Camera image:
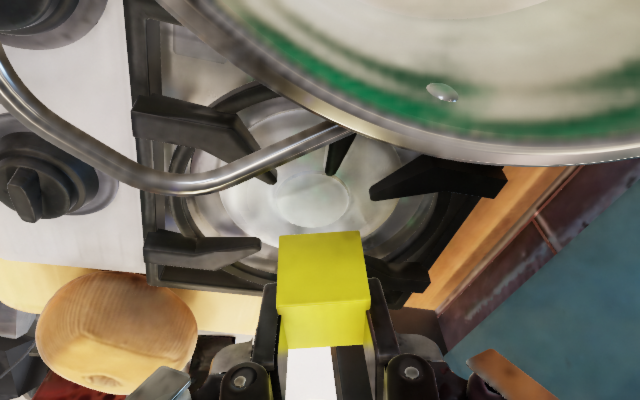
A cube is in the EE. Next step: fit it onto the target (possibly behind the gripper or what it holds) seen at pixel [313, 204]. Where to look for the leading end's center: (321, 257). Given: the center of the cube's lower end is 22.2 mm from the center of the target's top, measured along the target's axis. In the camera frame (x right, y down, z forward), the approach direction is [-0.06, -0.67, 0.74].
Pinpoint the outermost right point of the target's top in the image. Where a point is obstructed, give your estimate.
(348, 202)
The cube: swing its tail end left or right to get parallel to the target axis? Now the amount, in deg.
Right, 1 degree
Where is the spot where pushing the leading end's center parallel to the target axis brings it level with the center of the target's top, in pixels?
(317, 216)
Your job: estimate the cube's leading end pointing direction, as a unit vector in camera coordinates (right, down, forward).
[-0.05, -0.69, 0.73]
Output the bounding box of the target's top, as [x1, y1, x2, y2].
[277, 177, 348, 229]
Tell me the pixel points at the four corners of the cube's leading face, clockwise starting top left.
(278, 234), (359, 229), (358, 276), (287, 281)
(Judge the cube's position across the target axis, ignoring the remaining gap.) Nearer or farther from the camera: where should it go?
nearer
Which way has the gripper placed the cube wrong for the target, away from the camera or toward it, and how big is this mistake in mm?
Away from the camera, 7.0 mm.
